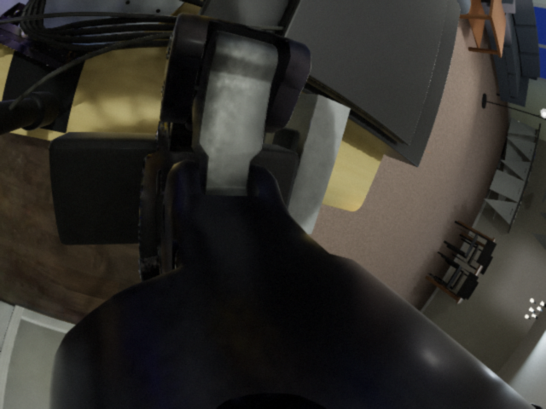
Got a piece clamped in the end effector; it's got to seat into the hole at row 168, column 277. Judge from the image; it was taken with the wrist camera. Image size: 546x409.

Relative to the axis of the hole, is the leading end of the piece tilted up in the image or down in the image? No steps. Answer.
Up
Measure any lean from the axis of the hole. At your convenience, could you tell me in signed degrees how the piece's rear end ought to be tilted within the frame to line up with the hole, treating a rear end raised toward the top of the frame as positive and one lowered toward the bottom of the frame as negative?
+3°
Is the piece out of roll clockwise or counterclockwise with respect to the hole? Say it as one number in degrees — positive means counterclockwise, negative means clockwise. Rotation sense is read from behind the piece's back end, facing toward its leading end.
0
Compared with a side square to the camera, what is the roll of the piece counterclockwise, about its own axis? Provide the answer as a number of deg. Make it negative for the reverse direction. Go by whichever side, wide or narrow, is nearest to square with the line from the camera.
-19
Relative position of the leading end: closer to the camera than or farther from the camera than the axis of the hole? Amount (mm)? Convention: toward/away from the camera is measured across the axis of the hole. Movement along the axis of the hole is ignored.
Closer, 15 mm
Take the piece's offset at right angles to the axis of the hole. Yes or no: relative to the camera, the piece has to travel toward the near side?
No
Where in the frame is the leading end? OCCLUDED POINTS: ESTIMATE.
(281, 189)
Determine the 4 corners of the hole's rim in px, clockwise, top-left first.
(277, 125), (301, 131), (278, 215), (258, 197)
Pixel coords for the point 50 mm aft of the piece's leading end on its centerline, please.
(220, 188)
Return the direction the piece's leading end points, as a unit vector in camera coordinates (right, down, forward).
[0.86, -0.01, 0.51]
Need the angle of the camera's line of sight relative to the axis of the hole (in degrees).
58°
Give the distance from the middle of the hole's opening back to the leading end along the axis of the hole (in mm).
3 mm
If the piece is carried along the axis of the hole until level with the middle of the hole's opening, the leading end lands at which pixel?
(284, 189)
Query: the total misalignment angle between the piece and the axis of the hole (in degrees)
4°
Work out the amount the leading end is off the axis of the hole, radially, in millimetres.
22 mm
